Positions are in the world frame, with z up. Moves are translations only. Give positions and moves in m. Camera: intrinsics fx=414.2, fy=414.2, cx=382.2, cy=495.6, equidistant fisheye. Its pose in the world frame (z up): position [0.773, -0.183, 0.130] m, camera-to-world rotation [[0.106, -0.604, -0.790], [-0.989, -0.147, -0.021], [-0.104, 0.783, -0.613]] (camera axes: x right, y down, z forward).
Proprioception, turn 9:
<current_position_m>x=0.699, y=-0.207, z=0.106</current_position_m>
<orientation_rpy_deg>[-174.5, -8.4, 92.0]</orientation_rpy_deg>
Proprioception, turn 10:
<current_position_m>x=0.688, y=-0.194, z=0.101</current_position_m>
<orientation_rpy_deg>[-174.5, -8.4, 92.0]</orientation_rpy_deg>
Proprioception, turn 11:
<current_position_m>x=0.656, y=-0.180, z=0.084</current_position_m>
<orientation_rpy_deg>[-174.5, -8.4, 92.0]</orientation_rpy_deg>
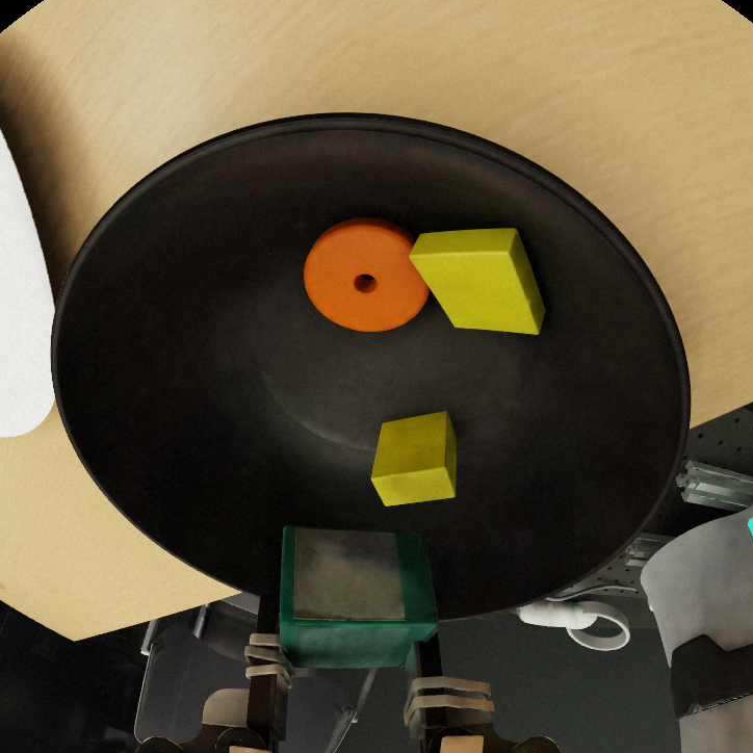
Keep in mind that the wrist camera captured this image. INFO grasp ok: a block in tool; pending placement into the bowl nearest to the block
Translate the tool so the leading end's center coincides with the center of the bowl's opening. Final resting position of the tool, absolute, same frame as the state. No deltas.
x=0.680, y=-0.178, z=0.078
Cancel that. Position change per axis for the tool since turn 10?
x=-0.032, y=0.014, z=-0.017
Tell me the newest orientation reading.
[-174.5, -8.4, 92.0]
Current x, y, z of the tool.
x=0.656, y=-0.180, z=0.084
